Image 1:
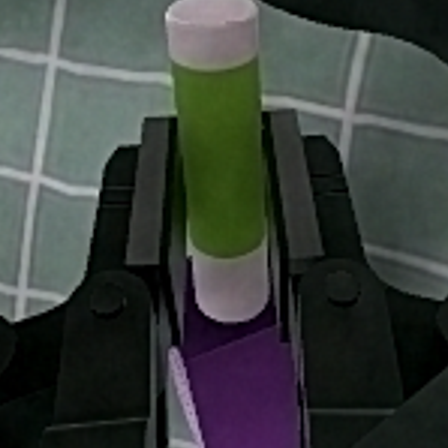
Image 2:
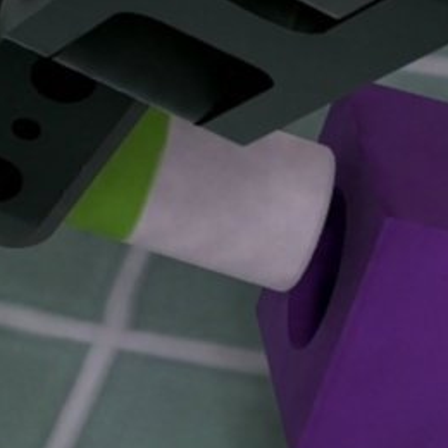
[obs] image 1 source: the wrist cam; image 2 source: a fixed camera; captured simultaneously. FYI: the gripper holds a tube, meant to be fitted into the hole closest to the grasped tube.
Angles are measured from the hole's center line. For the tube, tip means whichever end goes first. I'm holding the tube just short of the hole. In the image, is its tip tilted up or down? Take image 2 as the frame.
Down
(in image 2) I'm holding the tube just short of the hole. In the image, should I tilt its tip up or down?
Up
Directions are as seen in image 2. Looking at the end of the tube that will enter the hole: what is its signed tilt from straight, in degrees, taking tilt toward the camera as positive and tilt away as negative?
3.1°
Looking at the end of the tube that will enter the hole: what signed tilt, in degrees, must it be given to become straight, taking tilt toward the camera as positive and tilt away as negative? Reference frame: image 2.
-3.1°
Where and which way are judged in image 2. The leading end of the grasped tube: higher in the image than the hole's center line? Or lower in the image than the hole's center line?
higher
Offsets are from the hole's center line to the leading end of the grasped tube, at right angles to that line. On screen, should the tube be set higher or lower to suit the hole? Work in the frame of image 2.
lower
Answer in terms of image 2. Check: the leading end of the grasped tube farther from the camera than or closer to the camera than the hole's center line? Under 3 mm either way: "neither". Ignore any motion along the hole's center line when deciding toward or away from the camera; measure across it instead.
closer
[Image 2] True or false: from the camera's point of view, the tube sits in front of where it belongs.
True
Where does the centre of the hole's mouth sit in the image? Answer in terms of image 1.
(232, 286)
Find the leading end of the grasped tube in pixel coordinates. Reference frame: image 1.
(232, 296)
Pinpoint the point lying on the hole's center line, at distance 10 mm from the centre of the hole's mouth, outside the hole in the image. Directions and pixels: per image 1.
(226, 253)
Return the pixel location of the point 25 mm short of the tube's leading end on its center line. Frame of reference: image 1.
(226, 207)
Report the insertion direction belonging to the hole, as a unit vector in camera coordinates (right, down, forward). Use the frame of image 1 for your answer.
[0.15, 0.88, 0.46]
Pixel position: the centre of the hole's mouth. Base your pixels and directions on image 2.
(316, 268)
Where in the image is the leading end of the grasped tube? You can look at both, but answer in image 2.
(310, 221)
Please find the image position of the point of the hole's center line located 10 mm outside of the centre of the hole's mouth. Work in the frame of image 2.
(229, 246)
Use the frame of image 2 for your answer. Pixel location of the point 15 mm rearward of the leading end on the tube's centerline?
(178, 178)
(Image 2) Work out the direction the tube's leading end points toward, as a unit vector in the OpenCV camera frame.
[0.93, 0.29, 0.23]
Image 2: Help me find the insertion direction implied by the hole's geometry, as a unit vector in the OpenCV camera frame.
[0.93, 0.23, 0.28]
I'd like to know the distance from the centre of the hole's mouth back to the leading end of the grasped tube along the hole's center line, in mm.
3.0
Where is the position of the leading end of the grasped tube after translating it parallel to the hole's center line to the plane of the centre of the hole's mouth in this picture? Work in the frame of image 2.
(336, 227)
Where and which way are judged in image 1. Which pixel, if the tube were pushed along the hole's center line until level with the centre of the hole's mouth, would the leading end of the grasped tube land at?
(234, 306)
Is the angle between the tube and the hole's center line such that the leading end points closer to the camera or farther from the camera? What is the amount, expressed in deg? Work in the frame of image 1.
1.1° farther
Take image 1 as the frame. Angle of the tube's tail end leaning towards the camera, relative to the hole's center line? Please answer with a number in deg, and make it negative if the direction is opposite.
1.1
